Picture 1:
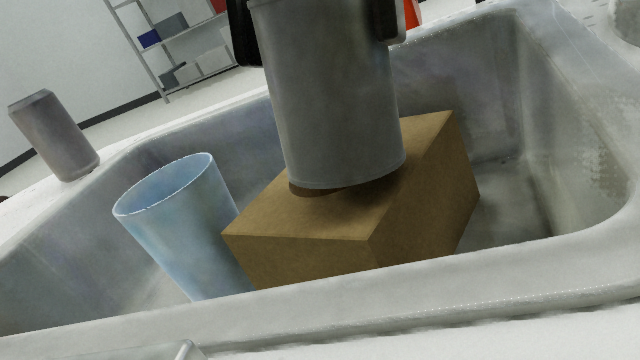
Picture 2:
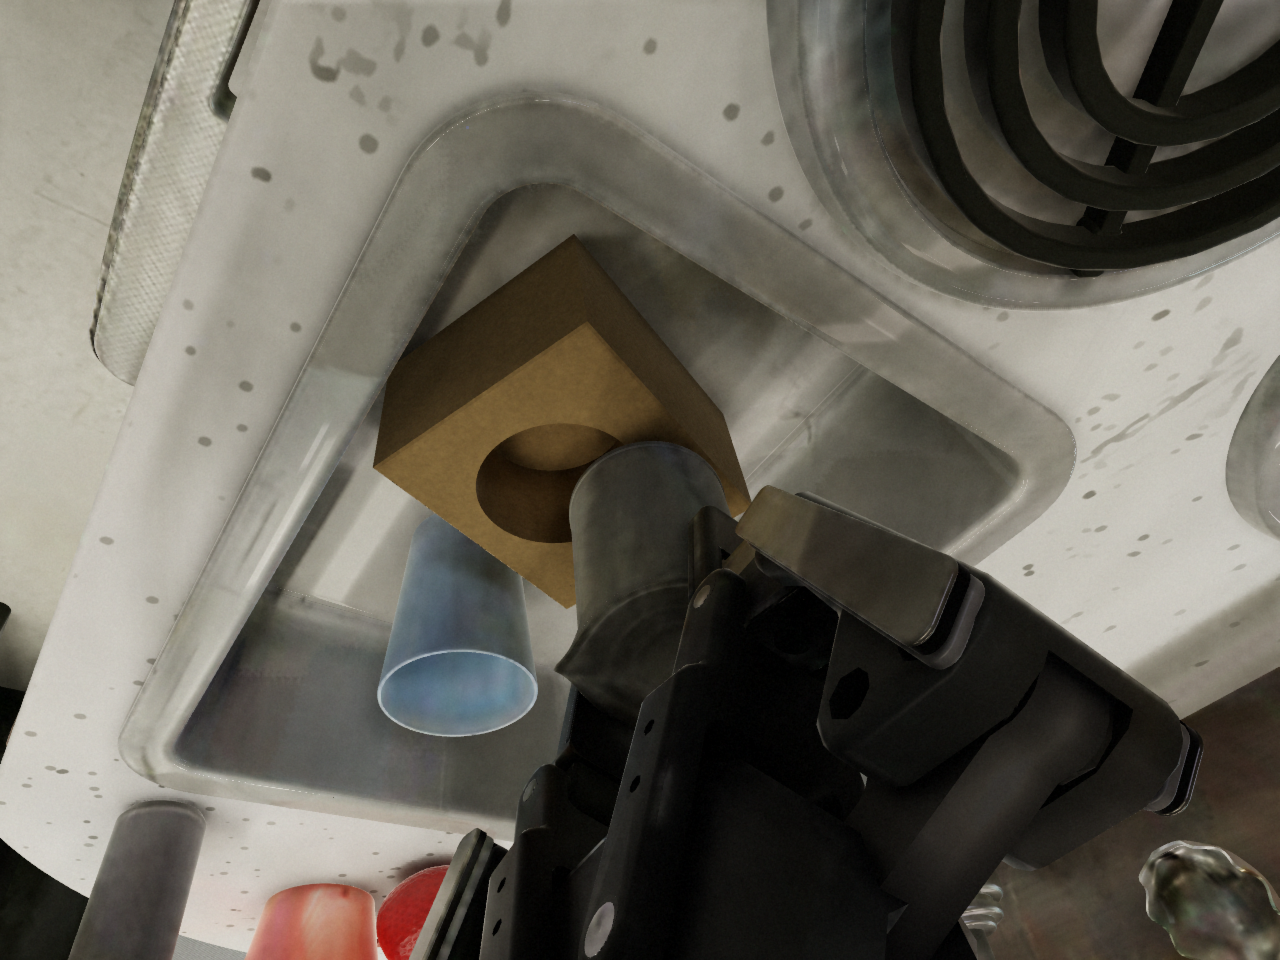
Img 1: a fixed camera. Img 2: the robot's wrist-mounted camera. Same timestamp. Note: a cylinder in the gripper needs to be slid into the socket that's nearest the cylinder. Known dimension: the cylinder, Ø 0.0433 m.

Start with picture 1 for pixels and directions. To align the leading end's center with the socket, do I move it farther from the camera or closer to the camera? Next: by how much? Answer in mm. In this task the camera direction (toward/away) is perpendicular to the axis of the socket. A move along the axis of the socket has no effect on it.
farther, 23.7 mm
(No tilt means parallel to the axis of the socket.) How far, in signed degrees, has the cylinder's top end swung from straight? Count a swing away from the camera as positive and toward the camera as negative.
+5°
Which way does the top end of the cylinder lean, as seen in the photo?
Right
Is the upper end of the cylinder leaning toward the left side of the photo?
No
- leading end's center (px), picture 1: (345, 164)
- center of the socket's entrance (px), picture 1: (338, 164)
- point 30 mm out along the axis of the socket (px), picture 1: (308, 101)
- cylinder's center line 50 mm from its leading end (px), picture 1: (318, 22)
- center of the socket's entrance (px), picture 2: (559, 487)
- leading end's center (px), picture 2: (647, 510)
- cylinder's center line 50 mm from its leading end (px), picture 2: (671, 628)
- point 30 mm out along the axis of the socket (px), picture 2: (566, 569)
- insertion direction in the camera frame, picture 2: [-0.13, -0.68, 0.72]
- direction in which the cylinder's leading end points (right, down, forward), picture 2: [-0.10, -0.49, 0.86]
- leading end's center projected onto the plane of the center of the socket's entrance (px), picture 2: (643, 488)
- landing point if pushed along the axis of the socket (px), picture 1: (355, 185)
